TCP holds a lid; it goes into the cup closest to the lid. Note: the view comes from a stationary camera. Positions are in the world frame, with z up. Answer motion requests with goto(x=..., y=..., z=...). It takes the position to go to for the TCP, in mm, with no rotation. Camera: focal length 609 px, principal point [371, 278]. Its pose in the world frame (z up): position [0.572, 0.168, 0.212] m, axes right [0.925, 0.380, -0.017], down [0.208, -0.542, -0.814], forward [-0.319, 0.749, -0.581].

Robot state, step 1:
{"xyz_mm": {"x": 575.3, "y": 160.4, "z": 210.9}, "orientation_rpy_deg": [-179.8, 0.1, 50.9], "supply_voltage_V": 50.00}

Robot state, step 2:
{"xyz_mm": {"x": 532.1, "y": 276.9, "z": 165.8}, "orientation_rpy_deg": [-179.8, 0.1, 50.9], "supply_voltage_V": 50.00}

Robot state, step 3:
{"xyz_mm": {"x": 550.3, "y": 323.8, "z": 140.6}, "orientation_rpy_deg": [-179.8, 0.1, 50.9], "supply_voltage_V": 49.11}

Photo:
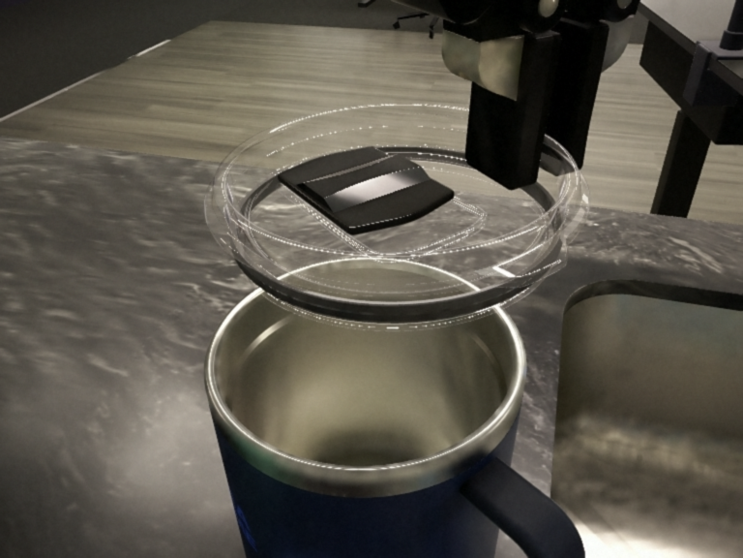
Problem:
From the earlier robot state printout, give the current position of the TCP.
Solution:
{"x": 550.3, "y": 323.8, "z": 140.6}
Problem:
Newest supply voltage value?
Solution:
49.11 V
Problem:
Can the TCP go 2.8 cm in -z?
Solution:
goto(x=550.3, y=323.8, z=112.6)
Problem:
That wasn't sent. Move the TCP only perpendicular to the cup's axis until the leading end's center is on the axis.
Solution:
goto(x=544.1, y=317.0, z=140.6)
